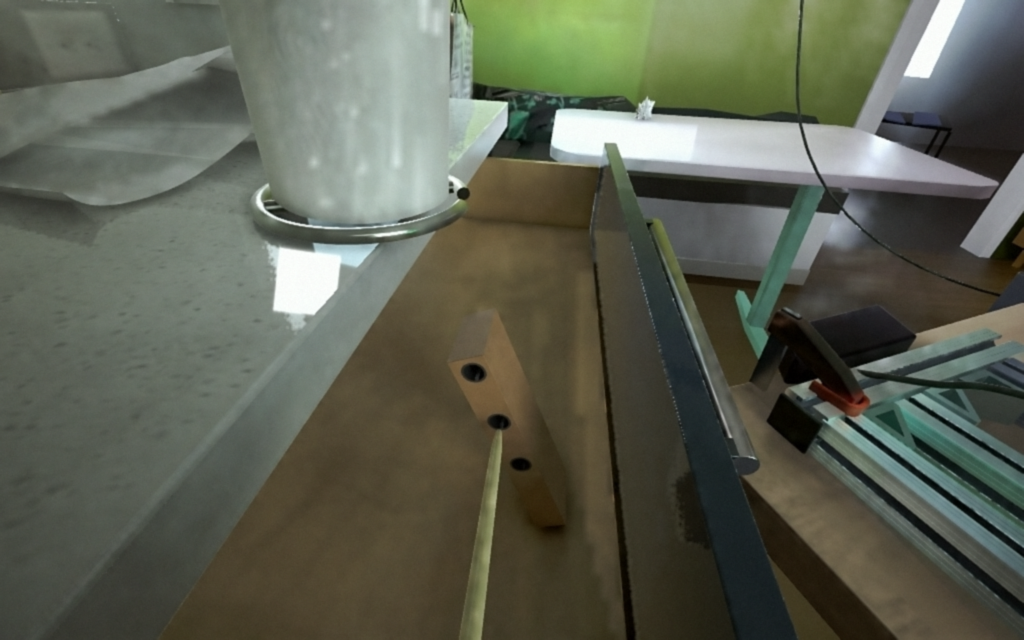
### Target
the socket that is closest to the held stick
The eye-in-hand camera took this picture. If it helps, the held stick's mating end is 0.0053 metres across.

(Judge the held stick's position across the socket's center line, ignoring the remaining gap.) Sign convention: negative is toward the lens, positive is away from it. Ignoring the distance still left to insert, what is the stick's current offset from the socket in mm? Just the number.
-3
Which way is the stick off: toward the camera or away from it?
Toward the camera, 3 mm.
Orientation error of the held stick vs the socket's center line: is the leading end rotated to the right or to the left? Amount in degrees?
Left, 1°
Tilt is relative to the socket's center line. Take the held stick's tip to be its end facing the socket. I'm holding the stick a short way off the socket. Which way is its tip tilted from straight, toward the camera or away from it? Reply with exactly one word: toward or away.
away
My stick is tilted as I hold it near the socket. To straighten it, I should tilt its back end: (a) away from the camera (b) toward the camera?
a
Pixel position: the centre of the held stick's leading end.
(498, 430)
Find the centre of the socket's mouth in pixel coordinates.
(499, 422)
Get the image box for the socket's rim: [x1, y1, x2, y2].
[489, 415, 508, 428]
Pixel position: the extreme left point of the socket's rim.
(489, 420)
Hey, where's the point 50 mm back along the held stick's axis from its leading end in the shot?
(490, 494)
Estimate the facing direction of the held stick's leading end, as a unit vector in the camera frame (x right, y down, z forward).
[0.05, -0.29, 0.96]
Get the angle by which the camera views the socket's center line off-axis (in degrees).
48°
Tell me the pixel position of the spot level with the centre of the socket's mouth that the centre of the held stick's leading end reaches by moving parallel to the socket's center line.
(500, 419)
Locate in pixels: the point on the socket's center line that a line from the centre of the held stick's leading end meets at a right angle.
(497, 433)
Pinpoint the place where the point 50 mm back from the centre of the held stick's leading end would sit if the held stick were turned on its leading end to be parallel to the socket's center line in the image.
(483, 519)
